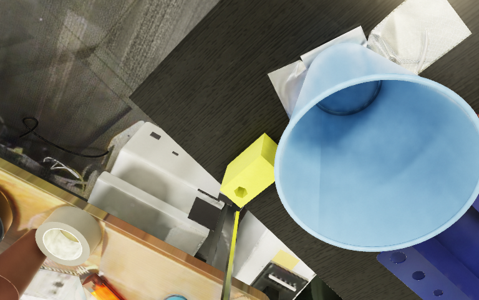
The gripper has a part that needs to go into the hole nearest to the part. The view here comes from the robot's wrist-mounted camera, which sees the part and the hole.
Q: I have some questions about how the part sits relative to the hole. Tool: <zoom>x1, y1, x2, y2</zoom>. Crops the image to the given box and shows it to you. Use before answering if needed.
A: <zoom>200, 160, 300, 260</zoom>
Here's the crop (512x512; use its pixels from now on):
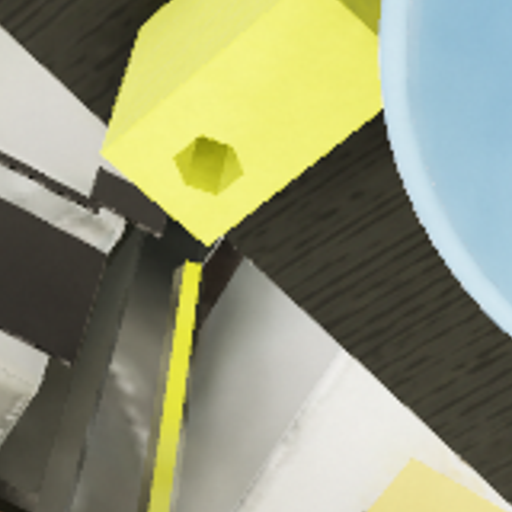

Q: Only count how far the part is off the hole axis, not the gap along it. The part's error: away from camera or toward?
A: Away from the camera.

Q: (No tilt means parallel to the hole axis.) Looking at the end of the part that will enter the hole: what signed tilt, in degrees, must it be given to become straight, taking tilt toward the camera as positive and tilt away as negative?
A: 8°

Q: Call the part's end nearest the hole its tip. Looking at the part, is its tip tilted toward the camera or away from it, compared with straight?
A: away

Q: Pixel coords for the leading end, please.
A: (190, 272)

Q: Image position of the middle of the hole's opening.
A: (208, 165)

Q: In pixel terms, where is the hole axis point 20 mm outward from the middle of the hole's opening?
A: (190, 243)

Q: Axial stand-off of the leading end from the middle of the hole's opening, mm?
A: 15.5 mm

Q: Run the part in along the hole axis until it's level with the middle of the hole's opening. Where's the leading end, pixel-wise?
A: (204, 211)
